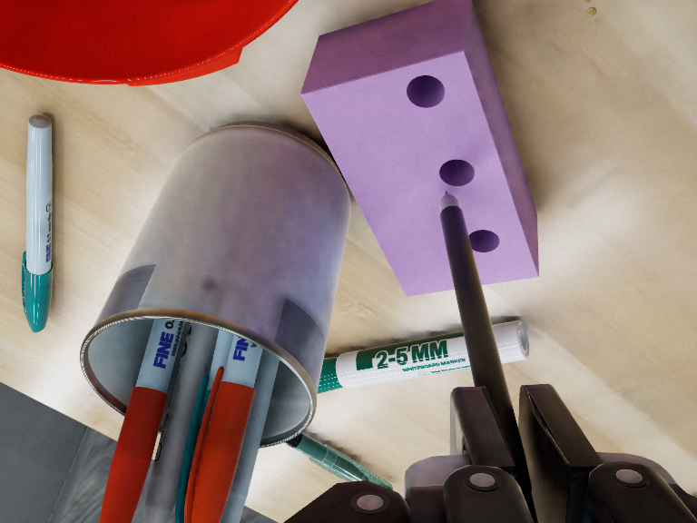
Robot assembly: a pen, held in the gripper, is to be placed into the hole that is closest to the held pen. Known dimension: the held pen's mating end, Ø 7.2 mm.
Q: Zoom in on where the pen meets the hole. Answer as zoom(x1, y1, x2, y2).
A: zoom(380, 150, 510, 280)
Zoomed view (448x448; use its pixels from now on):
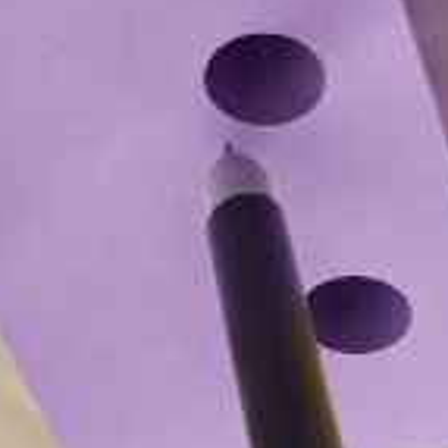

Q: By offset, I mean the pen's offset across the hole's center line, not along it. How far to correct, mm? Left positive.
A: -3.0 mm

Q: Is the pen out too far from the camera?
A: Yes

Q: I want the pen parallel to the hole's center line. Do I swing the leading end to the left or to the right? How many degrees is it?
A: 9° right

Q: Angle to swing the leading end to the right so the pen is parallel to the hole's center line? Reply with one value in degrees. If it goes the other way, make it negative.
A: 9

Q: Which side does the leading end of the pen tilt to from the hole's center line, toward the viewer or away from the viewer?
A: away

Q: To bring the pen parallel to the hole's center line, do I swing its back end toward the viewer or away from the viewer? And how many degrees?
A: 13° away

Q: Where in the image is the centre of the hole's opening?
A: (264, 80)

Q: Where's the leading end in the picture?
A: (226, 144)

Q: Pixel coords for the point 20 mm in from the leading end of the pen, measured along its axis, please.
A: (253, 257)

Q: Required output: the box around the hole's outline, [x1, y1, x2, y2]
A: [204, 33, 325, 125]

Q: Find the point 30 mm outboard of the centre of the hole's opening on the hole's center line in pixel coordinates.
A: (247, 313)

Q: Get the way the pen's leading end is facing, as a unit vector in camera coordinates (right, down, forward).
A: [-0.01, -0.57, 0.82]

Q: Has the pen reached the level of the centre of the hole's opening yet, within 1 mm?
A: yes

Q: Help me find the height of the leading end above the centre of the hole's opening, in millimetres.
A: 0.7

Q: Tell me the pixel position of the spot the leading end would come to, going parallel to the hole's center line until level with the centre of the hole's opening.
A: (227, 139)

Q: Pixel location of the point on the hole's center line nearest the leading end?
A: (264, 85)

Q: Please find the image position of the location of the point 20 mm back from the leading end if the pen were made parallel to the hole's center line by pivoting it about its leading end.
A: (213, 295)
